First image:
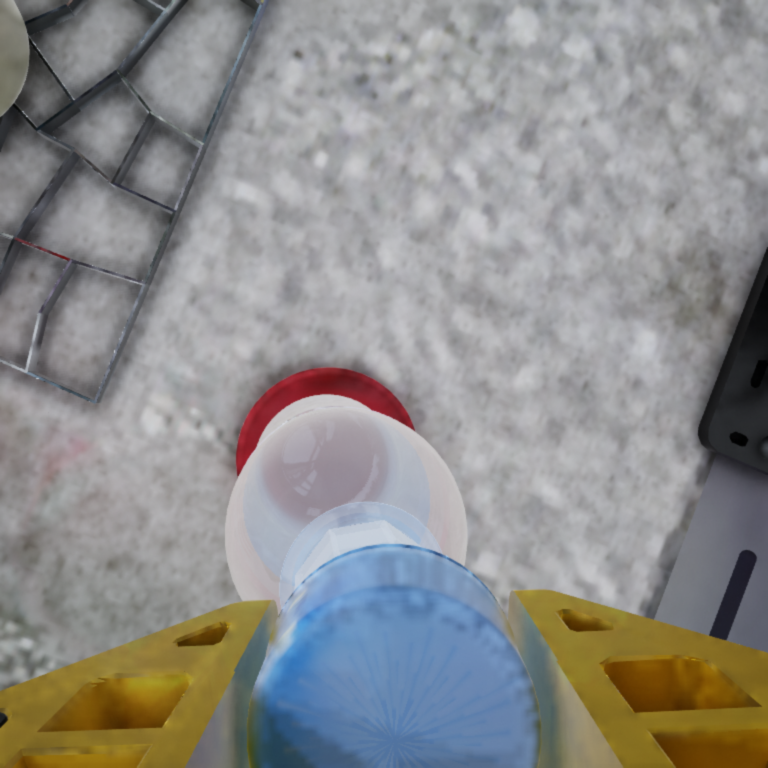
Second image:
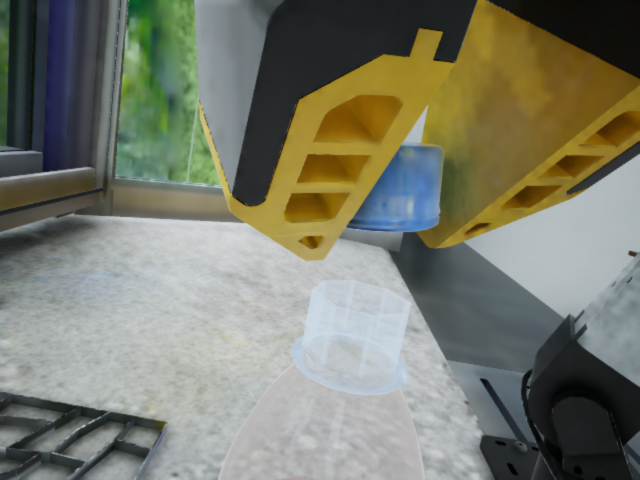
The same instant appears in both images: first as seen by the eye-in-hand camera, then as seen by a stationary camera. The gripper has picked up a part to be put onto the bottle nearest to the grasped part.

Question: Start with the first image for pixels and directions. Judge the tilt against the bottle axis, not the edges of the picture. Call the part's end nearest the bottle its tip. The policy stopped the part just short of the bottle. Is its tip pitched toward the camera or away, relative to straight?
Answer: Its tip is pitched away from the camera.
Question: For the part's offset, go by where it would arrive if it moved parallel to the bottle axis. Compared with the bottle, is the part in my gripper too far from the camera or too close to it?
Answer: It's too close to the camera.
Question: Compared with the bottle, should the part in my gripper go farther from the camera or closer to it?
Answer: It should go farther from the camera.
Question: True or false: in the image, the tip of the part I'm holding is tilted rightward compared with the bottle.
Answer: True
